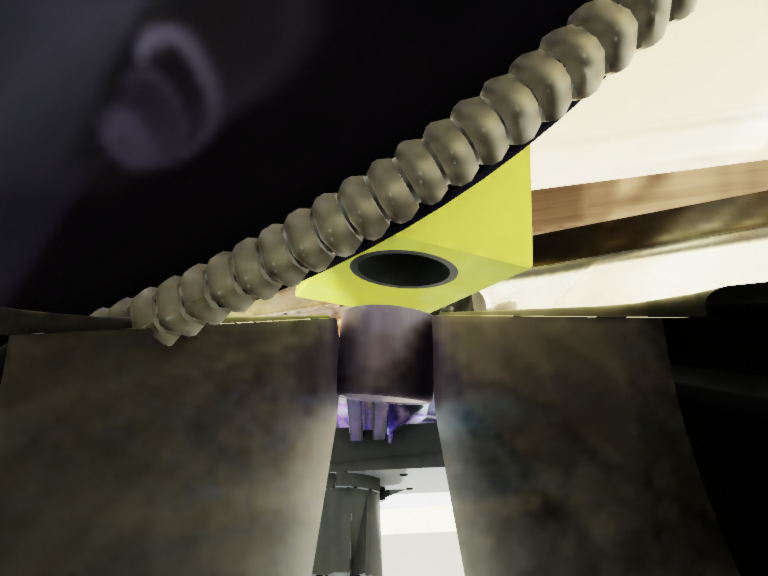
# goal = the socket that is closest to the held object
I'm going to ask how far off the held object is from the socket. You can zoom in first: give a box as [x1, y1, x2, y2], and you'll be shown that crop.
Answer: [280, 180, 520, 420]
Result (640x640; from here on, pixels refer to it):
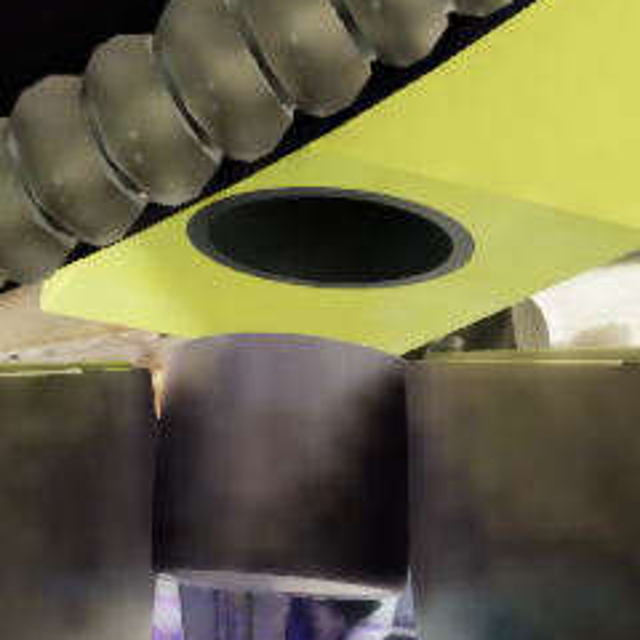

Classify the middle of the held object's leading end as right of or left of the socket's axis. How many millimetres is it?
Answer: 2 mm left

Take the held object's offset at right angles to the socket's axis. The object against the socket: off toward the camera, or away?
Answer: toward the camera

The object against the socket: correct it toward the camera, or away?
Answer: away

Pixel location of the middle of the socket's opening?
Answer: x=329, y=243

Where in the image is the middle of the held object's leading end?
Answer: x=292, y=369

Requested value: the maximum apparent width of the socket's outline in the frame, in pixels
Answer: 247

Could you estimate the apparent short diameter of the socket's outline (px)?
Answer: 86

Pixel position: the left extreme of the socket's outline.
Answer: x=207, y=234

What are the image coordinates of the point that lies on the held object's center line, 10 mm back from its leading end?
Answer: x=280, y=511

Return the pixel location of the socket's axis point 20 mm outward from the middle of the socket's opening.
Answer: x=311, y=507

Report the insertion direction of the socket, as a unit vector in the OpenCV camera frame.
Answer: [0.08, -0.95, 0.31]

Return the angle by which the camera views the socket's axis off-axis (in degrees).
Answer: 70

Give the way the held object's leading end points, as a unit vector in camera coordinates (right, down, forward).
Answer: [0.09, -0.94, 0.32]

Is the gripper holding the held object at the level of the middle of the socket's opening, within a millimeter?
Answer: no

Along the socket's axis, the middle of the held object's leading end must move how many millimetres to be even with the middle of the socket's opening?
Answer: 11 mm

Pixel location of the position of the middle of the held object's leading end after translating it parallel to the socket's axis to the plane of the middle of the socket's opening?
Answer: x=303, y=225

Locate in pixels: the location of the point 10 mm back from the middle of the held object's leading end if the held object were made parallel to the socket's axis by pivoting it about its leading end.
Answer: x=281, y=511
